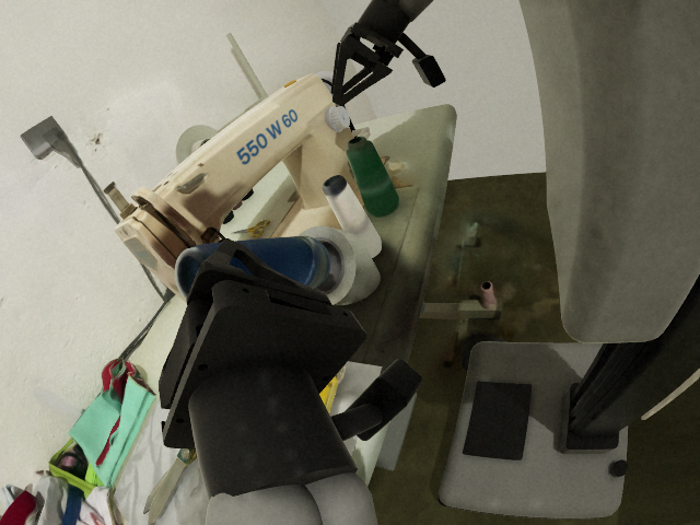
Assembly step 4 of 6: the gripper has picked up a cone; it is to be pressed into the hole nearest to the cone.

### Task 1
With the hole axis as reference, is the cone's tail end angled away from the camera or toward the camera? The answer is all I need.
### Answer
toward

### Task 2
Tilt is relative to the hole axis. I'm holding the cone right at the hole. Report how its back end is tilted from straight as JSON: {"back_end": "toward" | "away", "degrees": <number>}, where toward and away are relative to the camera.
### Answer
{"back_end": "toward", "degrees": 3}

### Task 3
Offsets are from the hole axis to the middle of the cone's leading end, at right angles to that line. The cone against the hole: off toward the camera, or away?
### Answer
toward the camera
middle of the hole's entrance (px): [318, 266]
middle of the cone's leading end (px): [309, 262]
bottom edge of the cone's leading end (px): [309, 286]
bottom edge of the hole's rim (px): [317, 293]
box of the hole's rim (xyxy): [296, 240, 341, 293]
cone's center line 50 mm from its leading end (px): [280, 265]
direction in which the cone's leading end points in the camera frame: [0.37, -0.05, 0.93]
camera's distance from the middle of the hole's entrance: 32.9 cm
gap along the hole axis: 27.7 mm
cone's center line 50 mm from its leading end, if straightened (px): [278, 261]
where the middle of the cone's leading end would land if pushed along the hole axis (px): [323, 263]
